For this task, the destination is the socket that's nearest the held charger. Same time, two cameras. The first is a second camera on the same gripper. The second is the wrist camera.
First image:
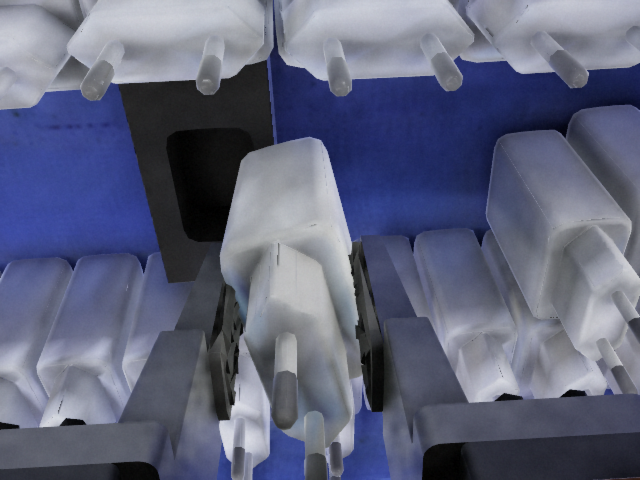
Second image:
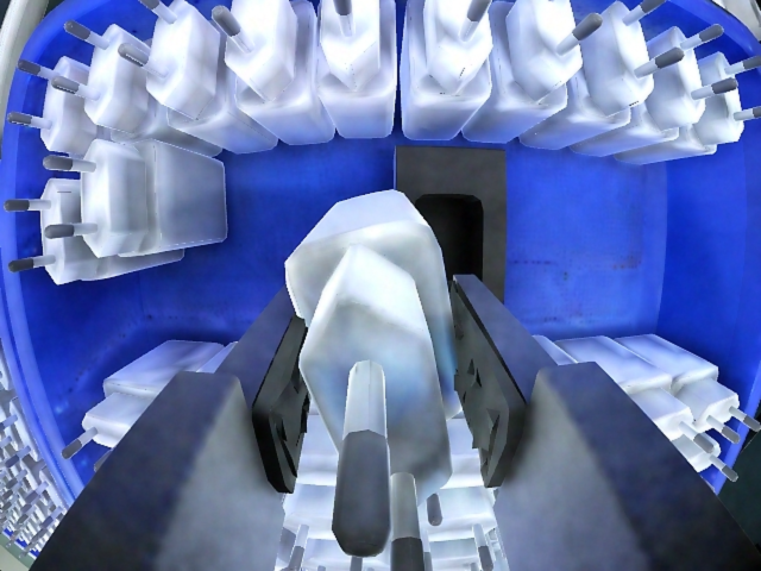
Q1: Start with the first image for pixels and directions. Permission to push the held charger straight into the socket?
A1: No. Swing the held charger's back end 3 degrees right and 10 degrees away from the camera, pivoting on its leading end. Turn it 12 degrees clockwise, as seen from its back end. Shift the held charger 23.9 mm left and 3.4 mm away from the camera. Then guide it straight in.

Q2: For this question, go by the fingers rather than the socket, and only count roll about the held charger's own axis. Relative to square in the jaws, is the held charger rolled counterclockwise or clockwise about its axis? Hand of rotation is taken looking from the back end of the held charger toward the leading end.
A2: counterclockwise

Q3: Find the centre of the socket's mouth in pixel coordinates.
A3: (216, 188)

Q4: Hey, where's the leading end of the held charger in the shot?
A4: (298, 206)

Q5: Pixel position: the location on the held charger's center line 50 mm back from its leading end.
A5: (299, 305)

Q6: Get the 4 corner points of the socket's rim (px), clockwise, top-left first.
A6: (162, 131), (251, 125), (263, 238), (186, 243)

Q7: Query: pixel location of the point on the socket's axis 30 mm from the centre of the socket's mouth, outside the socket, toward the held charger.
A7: (209, 251)

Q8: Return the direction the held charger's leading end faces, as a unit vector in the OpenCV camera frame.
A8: [-0.04, -0.47, 0.88]

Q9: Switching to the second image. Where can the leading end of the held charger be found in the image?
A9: (379, 256)

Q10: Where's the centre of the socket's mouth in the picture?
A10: (449, 251)

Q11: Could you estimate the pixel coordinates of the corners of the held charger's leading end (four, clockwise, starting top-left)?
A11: (325, 204), (404, 185), (429, 305), (357, 321)

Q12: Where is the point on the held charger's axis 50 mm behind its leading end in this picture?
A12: (382, 337)

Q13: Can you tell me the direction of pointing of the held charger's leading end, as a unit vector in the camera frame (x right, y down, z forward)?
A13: [-0.01, -0.36, 0.93]

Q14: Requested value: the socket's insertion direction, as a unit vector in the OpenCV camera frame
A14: [0.01, -0.18, 0.98]

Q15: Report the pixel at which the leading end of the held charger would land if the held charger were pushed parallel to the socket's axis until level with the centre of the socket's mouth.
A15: (380, 253)

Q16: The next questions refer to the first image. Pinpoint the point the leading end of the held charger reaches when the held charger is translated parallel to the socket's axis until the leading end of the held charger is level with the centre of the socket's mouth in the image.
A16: (296, 182)
